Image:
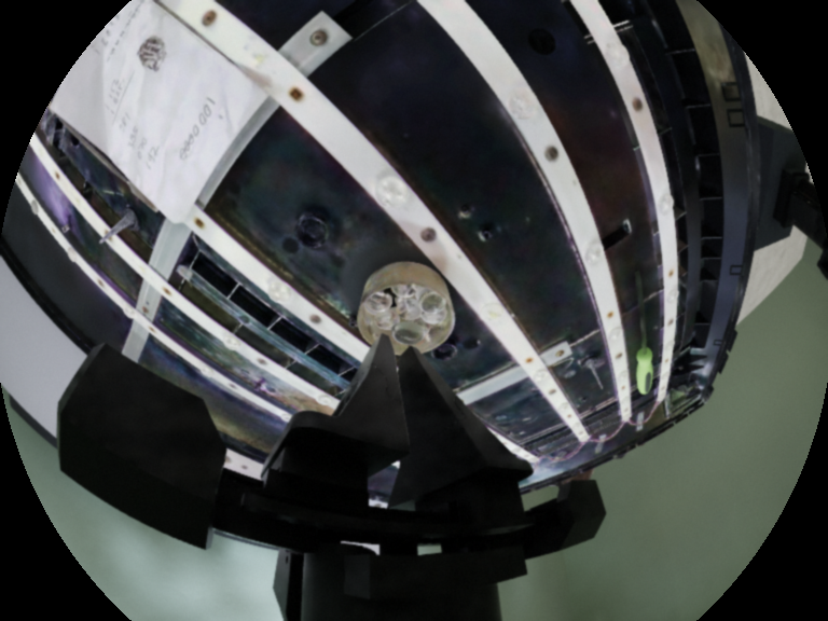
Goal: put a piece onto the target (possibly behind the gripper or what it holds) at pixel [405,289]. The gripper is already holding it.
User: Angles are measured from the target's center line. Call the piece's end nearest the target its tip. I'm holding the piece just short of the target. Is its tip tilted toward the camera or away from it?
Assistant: Toward the camera.
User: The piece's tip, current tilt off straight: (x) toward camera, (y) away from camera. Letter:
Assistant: x
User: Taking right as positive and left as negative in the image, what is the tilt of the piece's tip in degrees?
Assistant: 8°
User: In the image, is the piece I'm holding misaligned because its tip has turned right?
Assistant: Yes
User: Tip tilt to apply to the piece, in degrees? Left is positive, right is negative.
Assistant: +8°
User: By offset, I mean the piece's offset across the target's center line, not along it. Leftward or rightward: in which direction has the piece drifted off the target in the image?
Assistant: Rightward
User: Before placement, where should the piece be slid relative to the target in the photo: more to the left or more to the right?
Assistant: It should be slid more to the left.
